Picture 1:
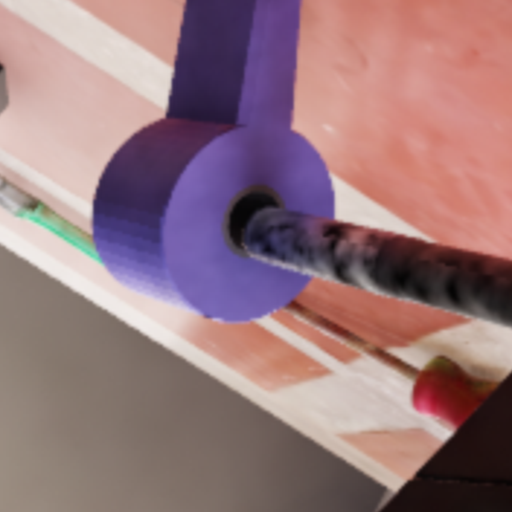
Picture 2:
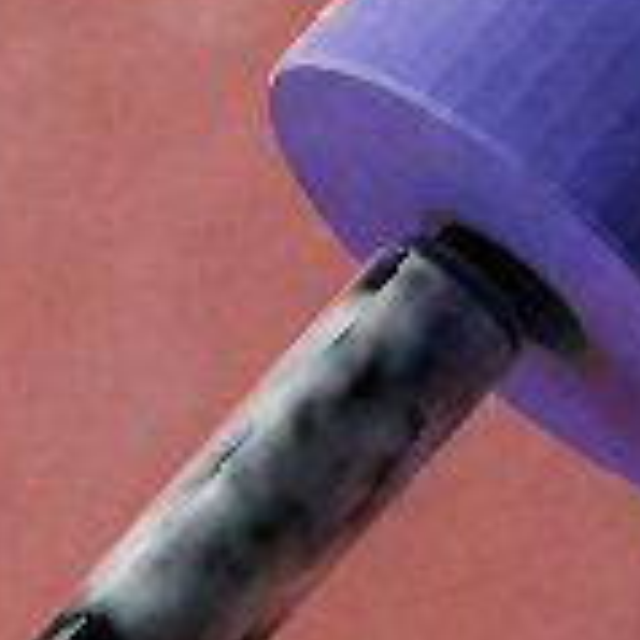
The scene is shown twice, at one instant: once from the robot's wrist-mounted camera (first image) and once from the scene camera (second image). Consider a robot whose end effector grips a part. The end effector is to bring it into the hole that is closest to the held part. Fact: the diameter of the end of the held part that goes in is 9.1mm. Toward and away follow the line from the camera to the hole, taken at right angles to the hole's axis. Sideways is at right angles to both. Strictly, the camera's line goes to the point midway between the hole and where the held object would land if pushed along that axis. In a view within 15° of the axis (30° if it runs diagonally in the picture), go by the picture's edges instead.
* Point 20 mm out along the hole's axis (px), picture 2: [268, 568]
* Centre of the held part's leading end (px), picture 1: [263, 232]
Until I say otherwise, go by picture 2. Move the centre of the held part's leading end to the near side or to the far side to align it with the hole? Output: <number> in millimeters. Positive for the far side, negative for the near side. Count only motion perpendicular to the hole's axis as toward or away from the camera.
-0.8
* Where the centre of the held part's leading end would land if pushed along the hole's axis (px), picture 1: [259, 232]
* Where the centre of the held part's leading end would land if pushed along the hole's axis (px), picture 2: [480, 268]
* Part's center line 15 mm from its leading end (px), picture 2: [283, 490]
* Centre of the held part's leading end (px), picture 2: [466, 284]
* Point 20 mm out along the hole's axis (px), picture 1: [322, 236]
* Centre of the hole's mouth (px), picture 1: [254, 221]
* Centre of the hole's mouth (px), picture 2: [513, 291]
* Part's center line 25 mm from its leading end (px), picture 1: [348, 253]
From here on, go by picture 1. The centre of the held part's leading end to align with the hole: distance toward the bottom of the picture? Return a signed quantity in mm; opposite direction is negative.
-1.6
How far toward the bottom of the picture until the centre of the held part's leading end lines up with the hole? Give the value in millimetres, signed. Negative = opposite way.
-1.6
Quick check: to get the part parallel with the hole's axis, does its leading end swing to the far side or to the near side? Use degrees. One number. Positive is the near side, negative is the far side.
0
